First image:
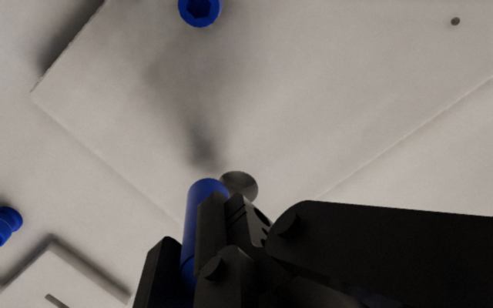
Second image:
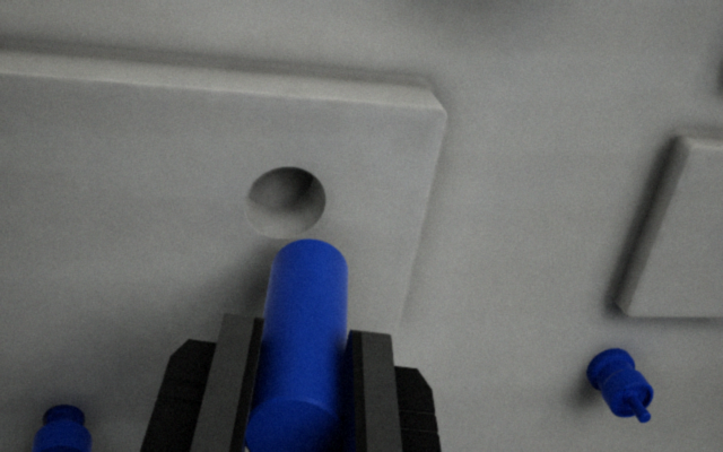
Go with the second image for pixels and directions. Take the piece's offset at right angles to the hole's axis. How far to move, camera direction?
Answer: 10.2 mm toward the camera.
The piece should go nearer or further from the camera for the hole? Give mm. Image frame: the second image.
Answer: Nearer, 10.2 mm.
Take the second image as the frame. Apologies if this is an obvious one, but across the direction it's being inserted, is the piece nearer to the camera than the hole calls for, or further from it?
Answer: further
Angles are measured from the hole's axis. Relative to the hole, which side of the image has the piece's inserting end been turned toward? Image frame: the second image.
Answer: Right
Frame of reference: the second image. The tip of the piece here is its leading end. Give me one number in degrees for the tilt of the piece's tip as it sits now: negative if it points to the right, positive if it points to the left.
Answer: -12°
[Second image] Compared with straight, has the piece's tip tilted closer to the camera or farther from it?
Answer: Farther from the camera.
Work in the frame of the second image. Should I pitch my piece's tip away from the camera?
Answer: No.
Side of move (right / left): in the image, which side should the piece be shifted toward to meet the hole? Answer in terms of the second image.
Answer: Left
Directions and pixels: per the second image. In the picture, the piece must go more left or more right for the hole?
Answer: More left
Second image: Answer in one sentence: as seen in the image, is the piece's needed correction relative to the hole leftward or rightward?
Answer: Its needed correction is leftward.
